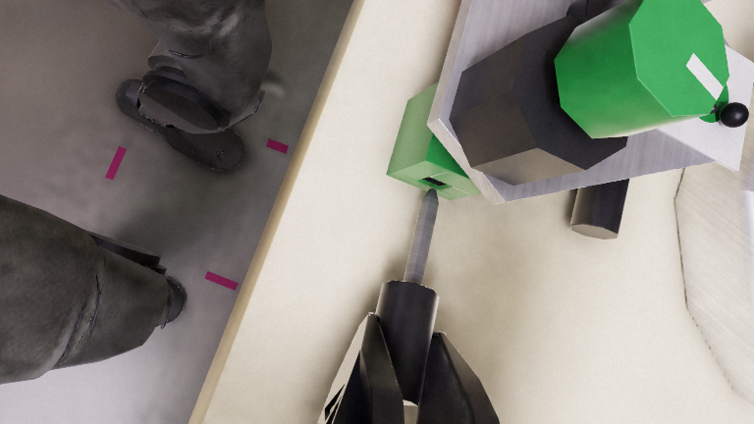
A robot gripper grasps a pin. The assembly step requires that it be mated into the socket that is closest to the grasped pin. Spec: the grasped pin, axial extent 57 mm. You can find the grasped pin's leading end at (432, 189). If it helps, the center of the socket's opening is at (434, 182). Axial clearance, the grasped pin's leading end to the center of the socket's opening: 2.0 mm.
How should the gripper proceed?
Tilt the pin's rear end 3 degrees to the left and 10 degrees away from the viewer, pivoting on its leading end. Then slide it straight in.
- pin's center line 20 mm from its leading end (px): (418, 256)
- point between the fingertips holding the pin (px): (392, 336)
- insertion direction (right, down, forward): [0.29, -0.93, 0.21]
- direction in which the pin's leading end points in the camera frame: [0.23, -0.90, 0.37]
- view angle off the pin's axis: 65 degrees
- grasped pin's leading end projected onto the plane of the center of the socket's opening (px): (434, 182)
